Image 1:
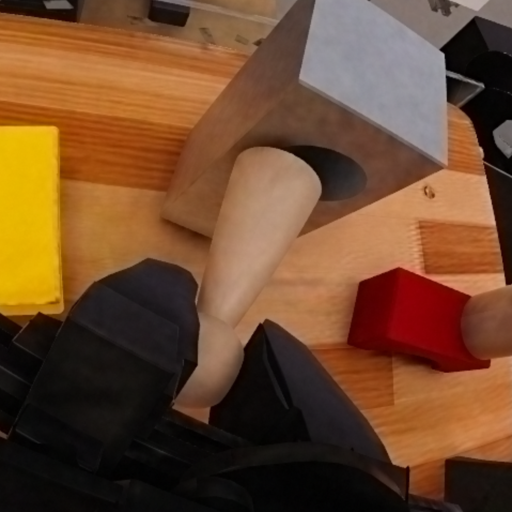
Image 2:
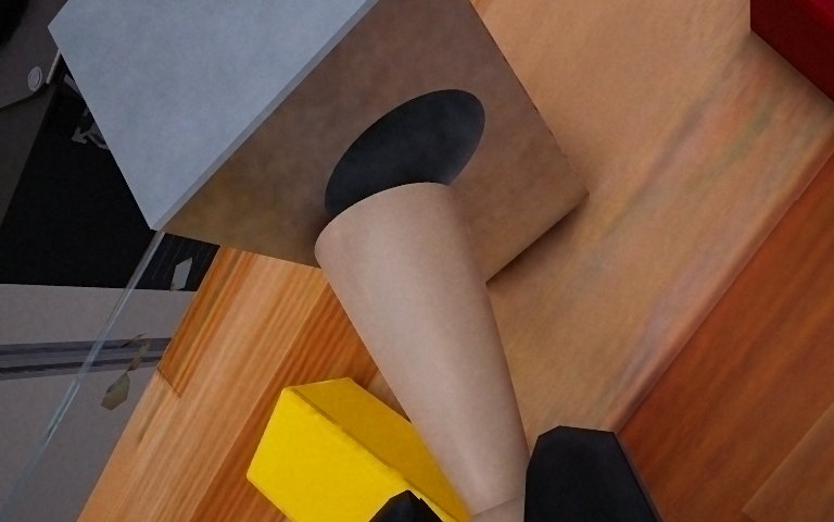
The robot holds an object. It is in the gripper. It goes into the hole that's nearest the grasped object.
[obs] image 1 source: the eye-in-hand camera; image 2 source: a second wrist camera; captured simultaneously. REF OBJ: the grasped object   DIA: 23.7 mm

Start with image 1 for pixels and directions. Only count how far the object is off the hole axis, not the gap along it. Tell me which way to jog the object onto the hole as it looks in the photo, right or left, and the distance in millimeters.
Right, 9.4 millimeters

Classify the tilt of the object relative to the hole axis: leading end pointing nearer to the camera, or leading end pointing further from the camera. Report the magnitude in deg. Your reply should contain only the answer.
Further, 8.0 degrees

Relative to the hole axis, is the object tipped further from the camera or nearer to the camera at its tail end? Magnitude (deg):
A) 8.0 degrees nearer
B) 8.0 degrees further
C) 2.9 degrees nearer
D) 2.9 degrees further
A

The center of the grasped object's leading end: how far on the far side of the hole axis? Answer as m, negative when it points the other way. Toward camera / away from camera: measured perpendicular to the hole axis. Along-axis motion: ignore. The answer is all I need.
-0.0011

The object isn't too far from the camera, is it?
No, it isn't.

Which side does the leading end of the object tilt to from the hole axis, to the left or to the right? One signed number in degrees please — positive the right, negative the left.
7.9

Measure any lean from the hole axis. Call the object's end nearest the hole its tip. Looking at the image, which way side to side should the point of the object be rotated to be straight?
Left
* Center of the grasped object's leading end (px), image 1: (277, 179)
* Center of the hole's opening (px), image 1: (314, 175)
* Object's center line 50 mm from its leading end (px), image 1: (197, 357)
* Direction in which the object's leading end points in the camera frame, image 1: [0.38, -0.73, 0.57]
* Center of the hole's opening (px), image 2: (408, 166)
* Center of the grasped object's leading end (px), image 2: (388, 229)
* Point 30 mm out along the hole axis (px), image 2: (533, 328)
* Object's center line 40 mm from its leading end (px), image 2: (499, 488)
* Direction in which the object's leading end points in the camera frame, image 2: [-0.37, -0.85, 0.38]
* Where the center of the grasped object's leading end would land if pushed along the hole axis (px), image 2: (375, 210)
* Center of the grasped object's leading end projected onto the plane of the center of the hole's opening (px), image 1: (280, 166)

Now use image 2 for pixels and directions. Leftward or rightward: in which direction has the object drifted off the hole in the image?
Leftward

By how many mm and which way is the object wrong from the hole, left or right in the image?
8.0 mm left
